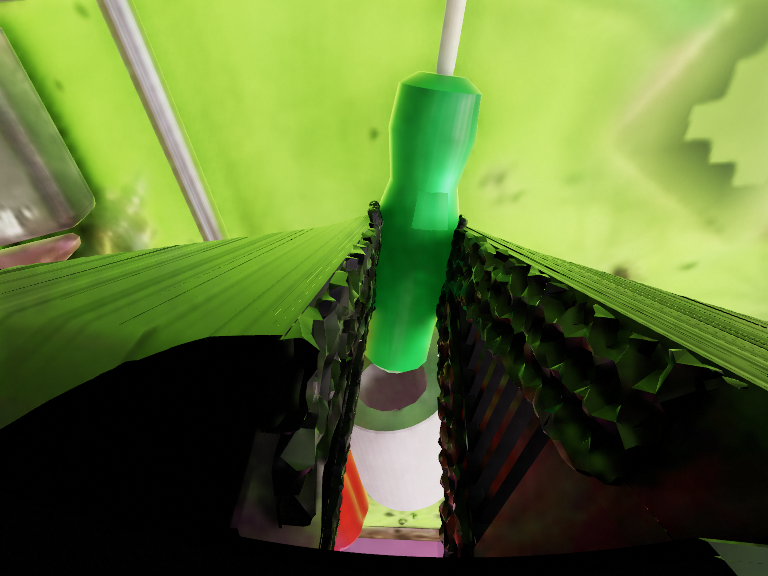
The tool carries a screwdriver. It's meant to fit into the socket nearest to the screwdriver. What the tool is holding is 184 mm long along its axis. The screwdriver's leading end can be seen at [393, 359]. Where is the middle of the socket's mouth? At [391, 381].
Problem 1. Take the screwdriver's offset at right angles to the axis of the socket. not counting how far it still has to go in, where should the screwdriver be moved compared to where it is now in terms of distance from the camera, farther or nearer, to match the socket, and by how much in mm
nearer, 6 mm
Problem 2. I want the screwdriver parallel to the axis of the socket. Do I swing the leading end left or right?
Right
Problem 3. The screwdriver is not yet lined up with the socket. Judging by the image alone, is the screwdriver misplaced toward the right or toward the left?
Toward the right
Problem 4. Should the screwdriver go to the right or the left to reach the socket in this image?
The left
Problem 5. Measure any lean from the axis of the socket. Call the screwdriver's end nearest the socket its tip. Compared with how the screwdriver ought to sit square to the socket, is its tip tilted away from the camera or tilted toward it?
Away from the camera
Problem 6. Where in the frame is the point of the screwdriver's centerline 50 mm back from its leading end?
[422, 185]
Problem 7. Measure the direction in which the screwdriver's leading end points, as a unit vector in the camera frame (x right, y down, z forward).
[-0.11, 0.83, 0.54]
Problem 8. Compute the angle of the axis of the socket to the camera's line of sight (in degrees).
45°
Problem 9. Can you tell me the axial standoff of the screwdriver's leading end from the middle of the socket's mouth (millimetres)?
2 mm
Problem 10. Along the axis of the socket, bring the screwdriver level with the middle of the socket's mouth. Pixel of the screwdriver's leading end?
[394, 365]
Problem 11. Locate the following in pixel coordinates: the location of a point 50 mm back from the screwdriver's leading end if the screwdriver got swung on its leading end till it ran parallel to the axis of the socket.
[358, 185]
